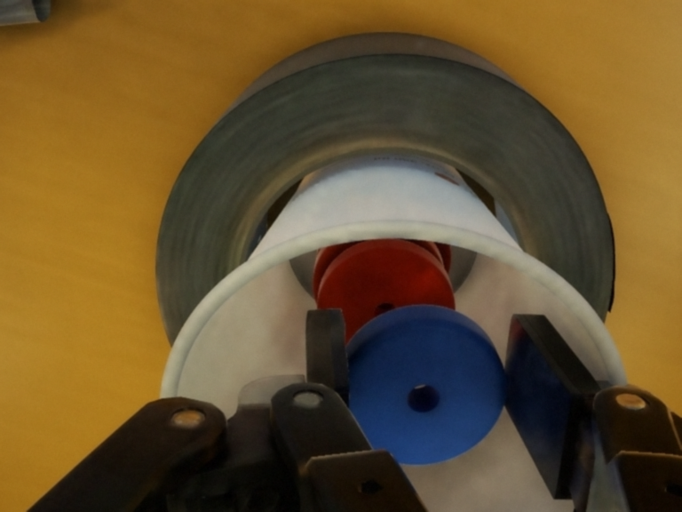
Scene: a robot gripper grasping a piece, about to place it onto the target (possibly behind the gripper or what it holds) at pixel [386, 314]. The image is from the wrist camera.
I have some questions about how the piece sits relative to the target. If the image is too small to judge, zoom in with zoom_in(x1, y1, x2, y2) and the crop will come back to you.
zoom_in(310, 172, 650, 512)
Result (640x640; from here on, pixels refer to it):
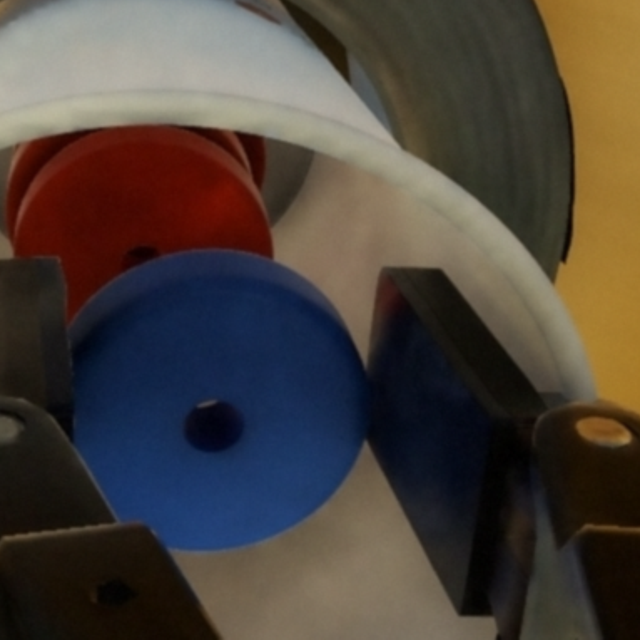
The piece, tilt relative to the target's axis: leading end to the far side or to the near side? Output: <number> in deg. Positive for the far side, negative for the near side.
0.2
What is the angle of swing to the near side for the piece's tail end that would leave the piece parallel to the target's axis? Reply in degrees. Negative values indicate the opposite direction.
-0.2
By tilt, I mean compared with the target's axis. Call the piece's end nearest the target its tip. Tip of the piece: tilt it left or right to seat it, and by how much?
Right by 4.4°
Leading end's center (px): (201, 381)
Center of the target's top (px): (143, 268)
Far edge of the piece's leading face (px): (211, 506)
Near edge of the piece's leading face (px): (190, 244)
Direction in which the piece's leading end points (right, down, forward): [-0.05, -0.39, 0.92]
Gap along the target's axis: 31.4 mm
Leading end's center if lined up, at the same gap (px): (150, 390)
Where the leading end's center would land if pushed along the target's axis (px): (187, 259)
